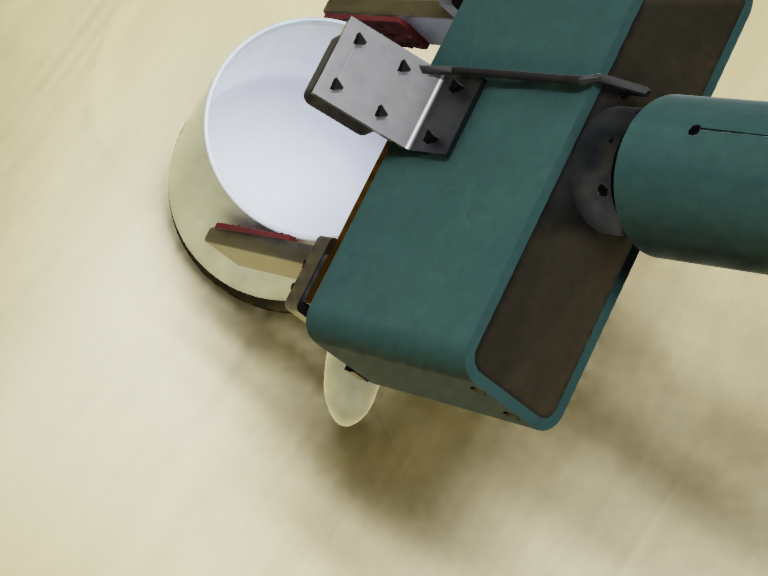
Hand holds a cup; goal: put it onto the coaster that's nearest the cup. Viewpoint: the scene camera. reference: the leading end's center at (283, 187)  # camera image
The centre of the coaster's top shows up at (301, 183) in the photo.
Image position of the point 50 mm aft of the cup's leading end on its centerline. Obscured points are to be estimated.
(301, 156)
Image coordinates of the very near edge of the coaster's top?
(308, 313)
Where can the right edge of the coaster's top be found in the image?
(435, 176)
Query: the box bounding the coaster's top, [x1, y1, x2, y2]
[168, 59, 433, 311]
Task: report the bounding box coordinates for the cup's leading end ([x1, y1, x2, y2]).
[168, 75, 396, 301]
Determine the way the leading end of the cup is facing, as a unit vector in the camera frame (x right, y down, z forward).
[-0.17, 0.17, 0.97]
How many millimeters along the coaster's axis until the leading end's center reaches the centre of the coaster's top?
9.7 mm
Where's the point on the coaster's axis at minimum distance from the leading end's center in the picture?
(301, 175)
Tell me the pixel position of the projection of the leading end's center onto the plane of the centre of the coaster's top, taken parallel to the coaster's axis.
(283, 195)
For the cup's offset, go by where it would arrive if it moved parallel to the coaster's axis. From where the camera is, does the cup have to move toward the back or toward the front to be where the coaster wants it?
back
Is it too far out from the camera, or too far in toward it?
Too far in toward the camera, 4.4 mm.
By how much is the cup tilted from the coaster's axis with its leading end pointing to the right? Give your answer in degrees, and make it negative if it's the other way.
-8
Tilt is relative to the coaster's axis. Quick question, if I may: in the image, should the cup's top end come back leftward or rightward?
It should come back 8° leftward.
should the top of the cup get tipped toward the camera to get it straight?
no
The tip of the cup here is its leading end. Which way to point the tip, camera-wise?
Toward the camera.
